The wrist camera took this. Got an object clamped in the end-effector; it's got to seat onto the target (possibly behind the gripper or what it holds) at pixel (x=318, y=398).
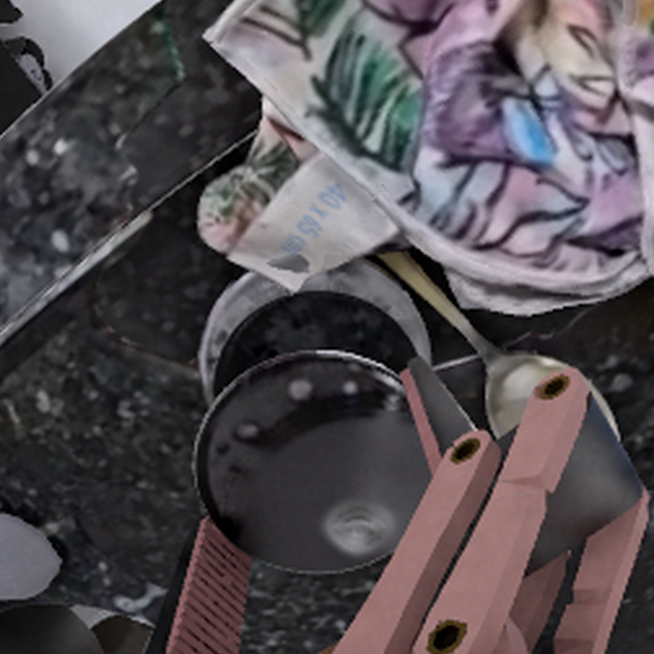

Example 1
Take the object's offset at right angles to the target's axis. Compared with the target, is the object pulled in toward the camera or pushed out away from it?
Pushed out
